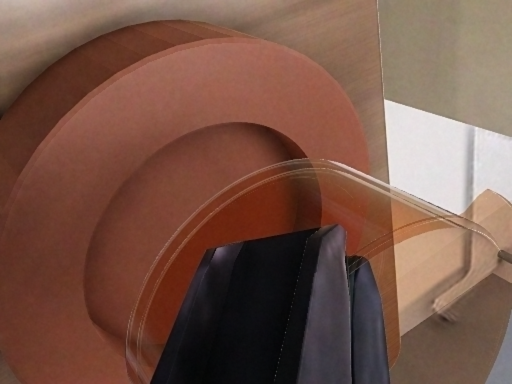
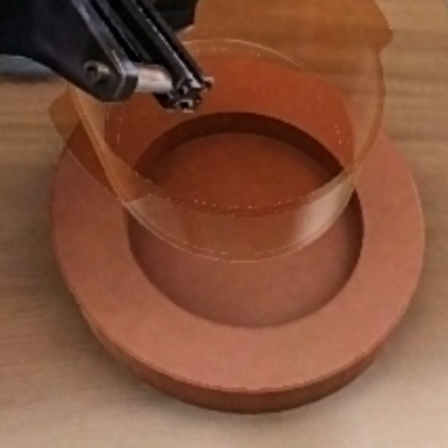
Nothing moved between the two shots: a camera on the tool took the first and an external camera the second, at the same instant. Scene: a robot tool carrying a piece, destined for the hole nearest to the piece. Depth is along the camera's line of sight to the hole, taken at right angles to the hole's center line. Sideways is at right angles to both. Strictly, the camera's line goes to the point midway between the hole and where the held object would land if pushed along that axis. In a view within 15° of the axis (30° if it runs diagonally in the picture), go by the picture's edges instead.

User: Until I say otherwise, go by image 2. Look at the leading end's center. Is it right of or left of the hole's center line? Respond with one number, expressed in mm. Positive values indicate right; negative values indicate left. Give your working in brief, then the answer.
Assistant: Leading end at (233, 147), hole at (247, 217)
Gap along the axis ≈ 34.7 mm
Pushed straight in, it lands at (235, 200)
Its miss has a component of 12.2 px left
Scale that way ≈ 2.89 px/mm
Offset = 12.2 / 2.89 = 4.2 mm
So: -4.2
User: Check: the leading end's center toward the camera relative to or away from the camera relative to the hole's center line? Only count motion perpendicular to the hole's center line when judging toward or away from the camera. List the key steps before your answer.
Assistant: Image 2: leading end at (233, 147), hole at (247, 217)
Image 1: leading end at (269, 301), hole at (217, 252)
Let g be the gap along the axis, d the offset away from image 2's camera, and s the offset to the right in image 2
s ≈ -4.2 mm
In image 2 it looks 21.3 mm out along the axis: 0.45 g + 0.89 d + 0.01 s = 21.3
In image 1 it looks 18.1 mm out along the axis: 0.68 g - 0.63 d + 0.38 s = 18.1
Solving: g = 34.9 mm, d = 6.4 mm
So: away
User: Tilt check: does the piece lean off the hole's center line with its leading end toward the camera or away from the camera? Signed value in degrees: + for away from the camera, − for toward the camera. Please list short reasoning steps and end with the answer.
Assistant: If it were straight, the piece would be seen about 31° from end-on
It's seen about 30° from end-on
Its tail end leans 31 - 30 = 1° toward the camera, so its leading end points away from the camera
So: 1
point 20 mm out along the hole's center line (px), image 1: (253, 284)
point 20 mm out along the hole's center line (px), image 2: (247, 189)
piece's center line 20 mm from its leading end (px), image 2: (232, 111)
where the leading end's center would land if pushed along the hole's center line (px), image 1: (202, 241)
